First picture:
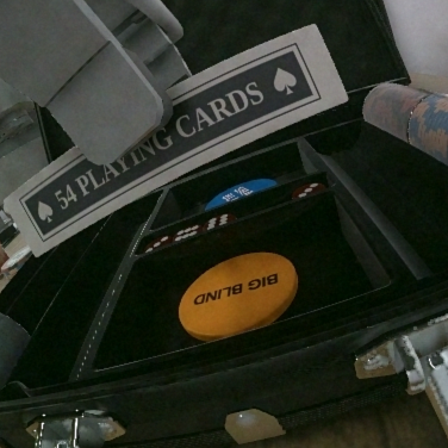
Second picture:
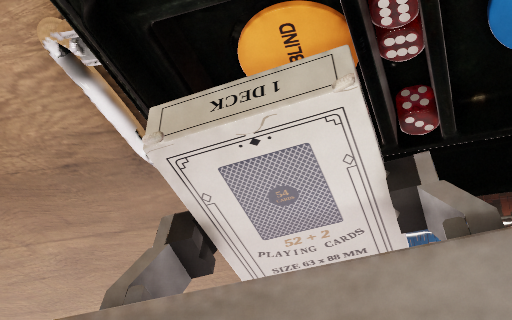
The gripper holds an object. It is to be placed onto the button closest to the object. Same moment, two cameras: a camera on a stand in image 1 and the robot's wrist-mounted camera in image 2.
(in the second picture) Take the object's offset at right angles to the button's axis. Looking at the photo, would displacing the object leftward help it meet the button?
No

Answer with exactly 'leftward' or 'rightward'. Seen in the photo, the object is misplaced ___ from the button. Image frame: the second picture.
leftward

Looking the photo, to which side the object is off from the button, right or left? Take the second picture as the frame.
Left

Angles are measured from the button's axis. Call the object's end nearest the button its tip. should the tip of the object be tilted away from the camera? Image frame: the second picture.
no

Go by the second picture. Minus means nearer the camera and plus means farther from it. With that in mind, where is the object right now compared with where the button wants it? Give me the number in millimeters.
+6.3 mm

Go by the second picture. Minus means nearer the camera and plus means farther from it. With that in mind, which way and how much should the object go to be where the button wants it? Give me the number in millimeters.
-6.3 mm

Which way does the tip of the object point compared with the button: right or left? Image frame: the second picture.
Left

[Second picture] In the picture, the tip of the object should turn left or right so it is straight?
right
